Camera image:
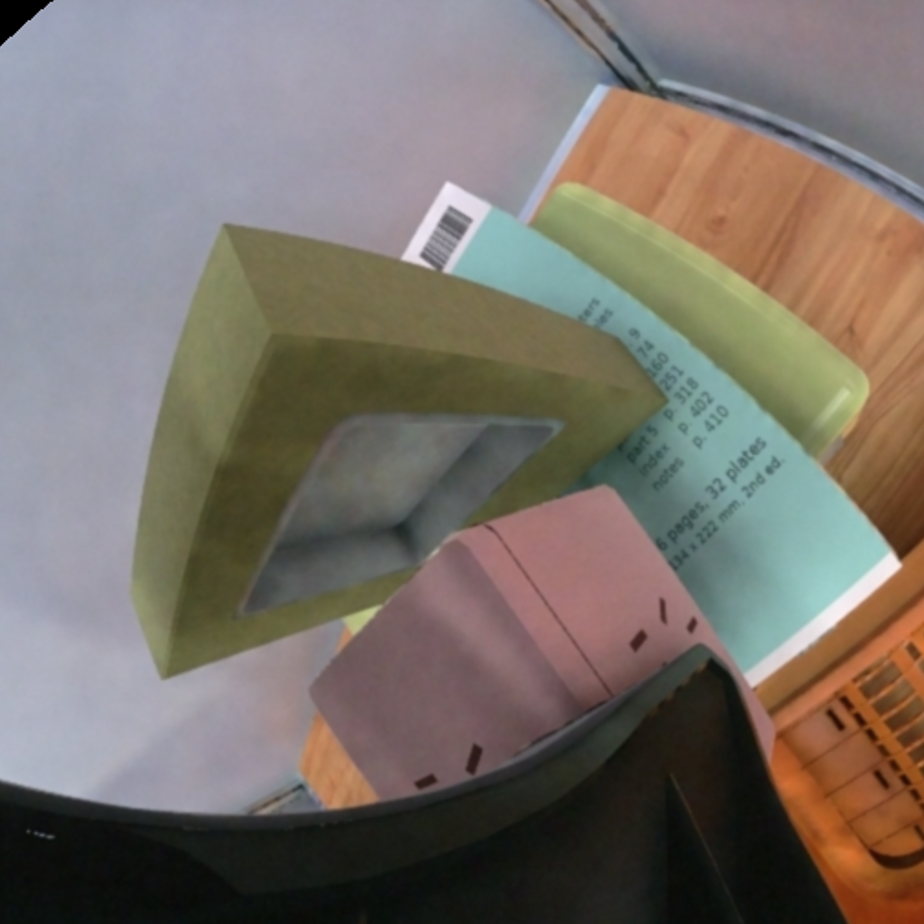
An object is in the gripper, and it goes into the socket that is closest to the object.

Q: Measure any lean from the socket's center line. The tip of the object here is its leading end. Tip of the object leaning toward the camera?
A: Yes
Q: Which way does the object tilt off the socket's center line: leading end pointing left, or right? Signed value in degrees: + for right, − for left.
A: -4
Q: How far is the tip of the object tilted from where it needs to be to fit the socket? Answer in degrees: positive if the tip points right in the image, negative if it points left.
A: -4°
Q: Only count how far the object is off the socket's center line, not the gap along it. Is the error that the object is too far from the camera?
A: No
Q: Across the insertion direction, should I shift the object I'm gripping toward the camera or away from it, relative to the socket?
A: I should shift it away from the camera.
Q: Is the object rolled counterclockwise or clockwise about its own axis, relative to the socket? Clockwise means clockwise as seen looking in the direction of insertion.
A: Clockwise
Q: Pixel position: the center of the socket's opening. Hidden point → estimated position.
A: (395, 517)
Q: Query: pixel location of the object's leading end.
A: (456, 580)
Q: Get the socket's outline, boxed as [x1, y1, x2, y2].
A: [240, 424, 559, 616]
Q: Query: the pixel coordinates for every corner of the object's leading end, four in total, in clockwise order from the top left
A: (454, 524), (607, 478), (457, 605), (301, 688)
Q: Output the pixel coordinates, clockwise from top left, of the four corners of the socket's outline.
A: (345, 424), (559, 426), (420, 563), (240, 616)
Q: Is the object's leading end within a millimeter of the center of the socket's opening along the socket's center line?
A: No
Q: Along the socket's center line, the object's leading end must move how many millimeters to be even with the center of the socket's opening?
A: 21.2 mm
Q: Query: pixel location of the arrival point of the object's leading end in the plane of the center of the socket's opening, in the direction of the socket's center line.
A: (408, 498)
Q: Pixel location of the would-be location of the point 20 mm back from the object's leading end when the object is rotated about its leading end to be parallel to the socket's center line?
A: (505, 662)
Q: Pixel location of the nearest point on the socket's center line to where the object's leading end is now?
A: (440, 596)
